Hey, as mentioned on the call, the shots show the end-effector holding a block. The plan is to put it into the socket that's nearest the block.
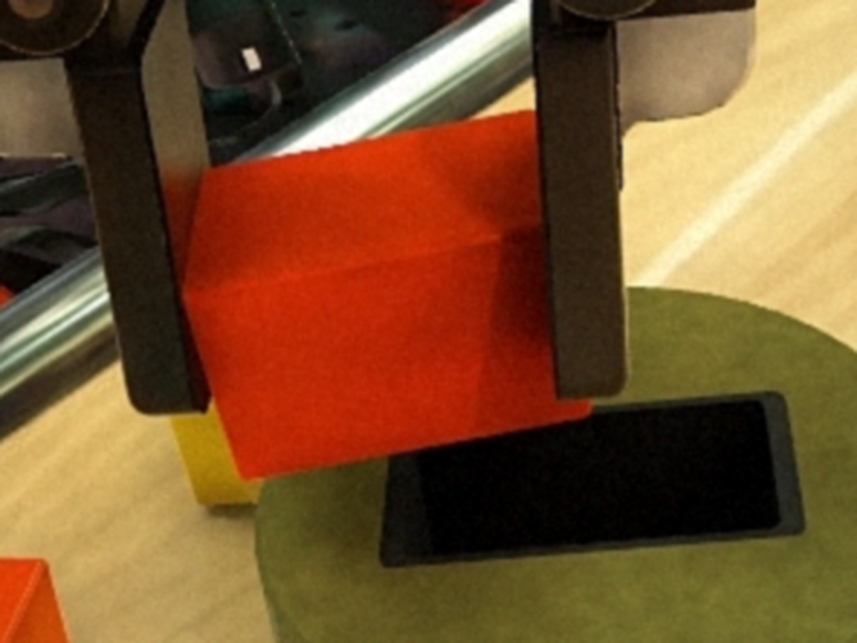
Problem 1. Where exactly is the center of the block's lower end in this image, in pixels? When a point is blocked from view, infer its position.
[408, 380]
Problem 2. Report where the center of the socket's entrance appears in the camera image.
[589, 475]
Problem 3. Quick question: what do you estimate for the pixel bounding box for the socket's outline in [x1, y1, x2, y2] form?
[402, 399, 785, 558]
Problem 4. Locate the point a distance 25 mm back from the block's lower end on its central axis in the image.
[371, 223]
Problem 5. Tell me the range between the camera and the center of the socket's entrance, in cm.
21.5 cm
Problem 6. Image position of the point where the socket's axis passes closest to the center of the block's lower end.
[578, 385]
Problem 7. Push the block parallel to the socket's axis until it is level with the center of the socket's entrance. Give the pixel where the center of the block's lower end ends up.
[423, 468]
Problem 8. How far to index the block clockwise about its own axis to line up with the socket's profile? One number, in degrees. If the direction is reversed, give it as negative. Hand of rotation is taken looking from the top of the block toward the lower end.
7
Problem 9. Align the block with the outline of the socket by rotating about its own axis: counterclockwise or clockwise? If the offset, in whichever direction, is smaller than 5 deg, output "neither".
clockwise
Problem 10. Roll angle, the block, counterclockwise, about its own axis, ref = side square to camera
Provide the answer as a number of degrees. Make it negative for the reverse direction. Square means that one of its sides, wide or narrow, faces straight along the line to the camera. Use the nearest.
-4
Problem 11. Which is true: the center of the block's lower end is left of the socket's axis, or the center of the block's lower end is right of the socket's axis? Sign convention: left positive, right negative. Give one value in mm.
17.3
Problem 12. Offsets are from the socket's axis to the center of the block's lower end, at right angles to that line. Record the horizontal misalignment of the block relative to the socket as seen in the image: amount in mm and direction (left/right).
17.3 mm left
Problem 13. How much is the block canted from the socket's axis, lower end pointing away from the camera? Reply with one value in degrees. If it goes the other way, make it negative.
17
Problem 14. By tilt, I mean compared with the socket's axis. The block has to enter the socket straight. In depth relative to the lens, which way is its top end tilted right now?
Toward the lens
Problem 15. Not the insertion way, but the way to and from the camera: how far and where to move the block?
5.3 mm closer to the camera
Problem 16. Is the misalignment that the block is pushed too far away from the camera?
Yes
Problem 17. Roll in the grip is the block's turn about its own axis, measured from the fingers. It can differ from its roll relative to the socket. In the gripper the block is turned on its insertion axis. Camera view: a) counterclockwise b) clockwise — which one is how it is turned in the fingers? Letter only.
a
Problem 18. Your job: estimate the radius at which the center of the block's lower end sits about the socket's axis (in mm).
18.1 mm
